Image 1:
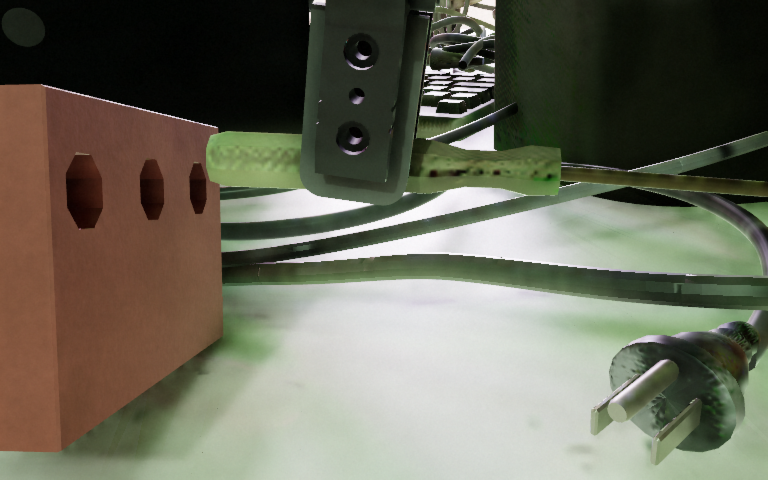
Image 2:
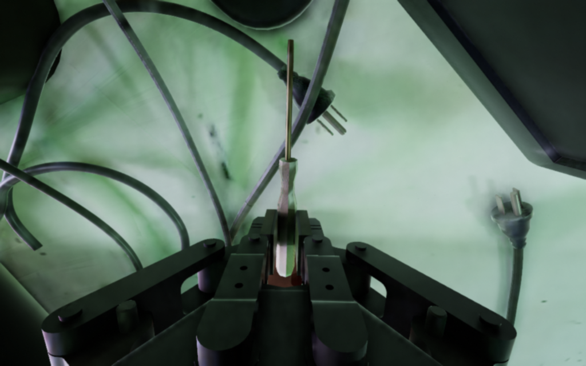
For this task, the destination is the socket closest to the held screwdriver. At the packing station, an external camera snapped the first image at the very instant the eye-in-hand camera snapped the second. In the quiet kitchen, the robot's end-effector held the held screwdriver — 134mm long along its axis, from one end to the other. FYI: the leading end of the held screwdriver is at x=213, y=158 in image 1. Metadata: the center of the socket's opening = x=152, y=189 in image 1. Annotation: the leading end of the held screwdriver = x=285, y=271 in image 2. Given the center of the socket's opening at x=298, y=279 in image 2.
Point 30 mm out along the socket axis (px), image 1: x=290, y=188
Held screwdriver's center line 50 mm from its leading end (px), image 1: x=437, y=166
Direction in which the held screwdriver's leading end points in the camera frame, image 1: [-1.00, -0.04, 0.09]
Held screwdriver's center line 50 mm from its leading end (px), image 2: x=286, y=202
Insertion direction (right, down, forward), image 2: [0.00, 0.92, 0.39]
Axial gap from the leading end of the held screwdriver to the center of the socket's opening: 11.1 mm
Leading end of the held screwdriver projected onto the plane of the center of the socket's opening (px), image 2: x=285, y=284
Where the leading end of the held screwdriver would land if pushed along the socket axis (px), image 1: x=165, y=159

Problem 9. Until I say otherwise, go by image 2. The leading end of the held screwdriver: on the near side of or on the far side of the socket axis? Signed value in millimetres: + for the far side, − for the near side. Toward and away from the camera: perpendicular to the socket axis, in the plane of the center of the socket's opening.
-4.3

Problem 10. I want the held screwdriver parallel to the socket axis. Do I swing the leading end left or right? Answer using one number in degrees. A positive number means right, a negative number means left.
+1

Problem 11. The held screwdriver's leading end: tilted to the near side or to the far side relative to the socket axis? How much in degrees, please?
Near side, 2 deg
